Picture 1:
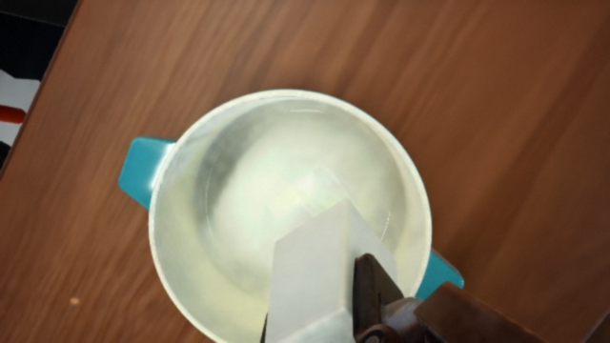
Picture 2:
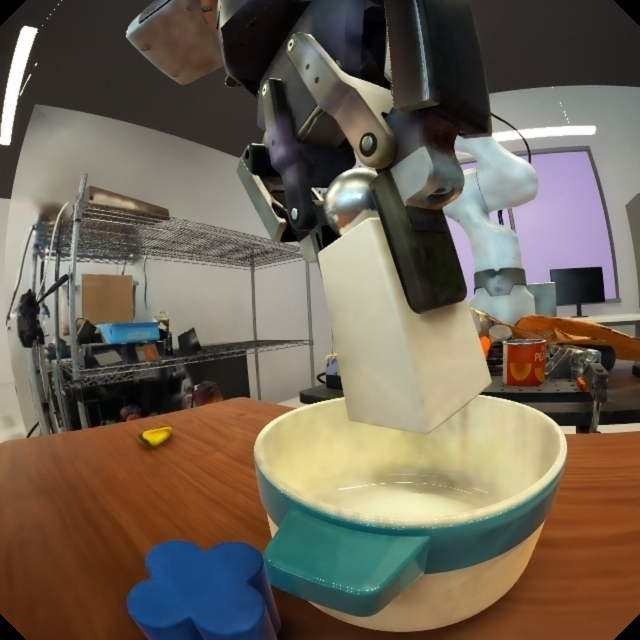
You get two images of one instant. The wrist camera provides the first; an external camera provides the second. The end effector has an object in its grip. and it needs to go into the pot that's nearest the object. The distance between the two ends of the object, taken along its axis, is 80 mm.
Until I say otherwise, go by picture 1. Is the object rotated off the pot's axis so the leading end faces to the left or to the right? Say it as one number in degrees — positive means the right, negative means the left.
-3

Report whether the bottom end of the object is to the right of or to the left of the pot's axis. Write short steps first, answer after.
Leading end at [335, 251], pot at [286, 235]
Gap along the axis ≈ 15.9 mm
Pushed straight in, it lands at [336, 238]
Its miss has a component of 50.2 px to the right
Scale that way ≈ 2.31 px/mm
Offset = 50.2 / 2.31 = 21.7 mm
Final answer: right

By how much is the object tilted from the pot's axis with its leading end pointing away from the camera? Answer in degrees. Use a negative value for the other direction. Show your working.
If it were straight, the object would be seen about 20° from end-on
It's seen about 33° from end-on
Its back end leans 33 - 20 = 13° further from the camera, so its leading end points nearer to the camera
Final answer: -13
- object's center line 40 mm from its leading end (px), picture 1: [334, 321]
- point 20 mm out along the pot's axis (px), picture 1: [279, 250]
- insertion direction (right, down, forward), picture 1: [0.09, -0.17, 0.98]
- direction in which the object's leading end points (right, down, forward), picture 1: [0.07, -0.39, 0.92]
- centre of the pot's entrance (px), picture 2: [410, 427]
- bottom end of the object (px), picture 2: [421, 404]
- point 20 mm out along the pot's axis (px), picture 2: [411, 379]
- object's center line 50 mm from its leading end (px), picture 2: [380, 254]
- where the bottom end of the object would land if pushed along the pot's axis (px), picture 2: [419, 449]

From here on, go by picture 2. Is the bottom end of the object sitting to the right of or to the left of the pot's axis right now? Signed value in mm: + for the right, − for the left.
+3.6

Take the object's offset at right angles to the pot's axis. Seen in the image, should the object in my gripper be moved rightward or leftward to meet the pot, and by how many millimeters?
Leftward, 3.6 mm
